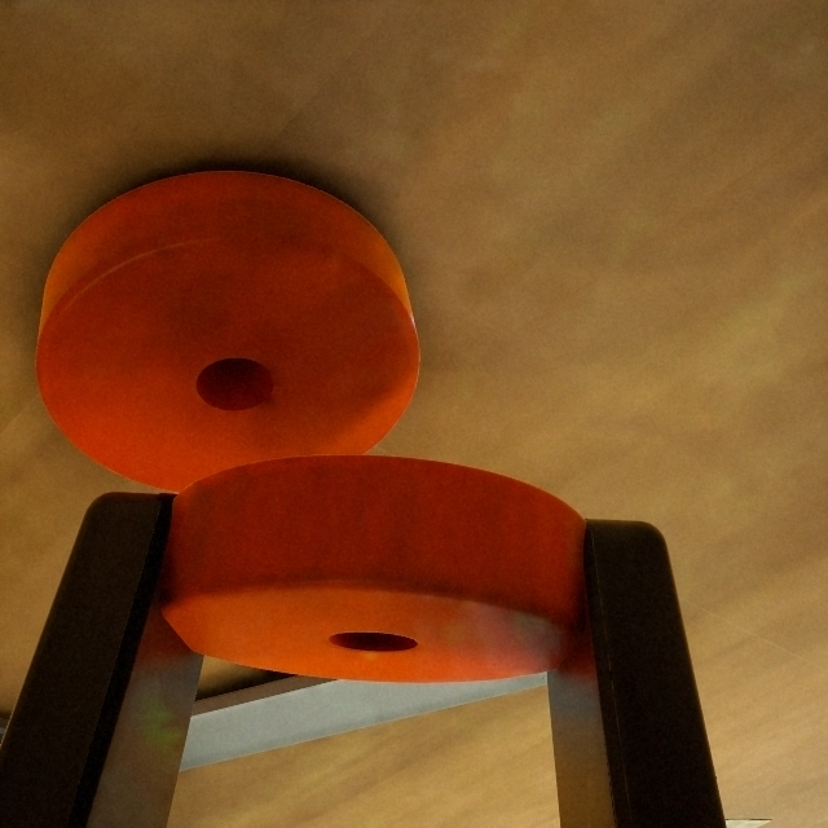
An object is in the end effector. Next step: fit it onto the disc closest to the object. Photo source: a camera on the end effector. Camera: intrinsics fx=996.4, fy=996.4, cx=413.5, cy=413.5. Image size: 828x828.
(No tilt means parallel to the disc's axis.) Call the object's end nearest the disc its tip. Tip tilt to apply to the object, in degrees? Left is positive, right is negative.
+11°
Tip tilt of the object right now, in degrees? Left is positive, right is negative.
-11°
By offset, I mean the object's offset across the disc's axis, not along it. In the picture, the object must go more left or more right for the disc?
More left
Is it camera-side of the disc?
No.
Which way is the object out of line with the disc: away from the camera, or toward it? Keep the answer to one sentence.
It is out of line away from the camera.
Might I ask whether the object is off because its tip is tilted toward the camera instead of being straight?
Yes
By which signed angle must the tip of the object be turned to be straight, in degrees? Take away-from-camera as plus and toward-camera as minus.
+17°
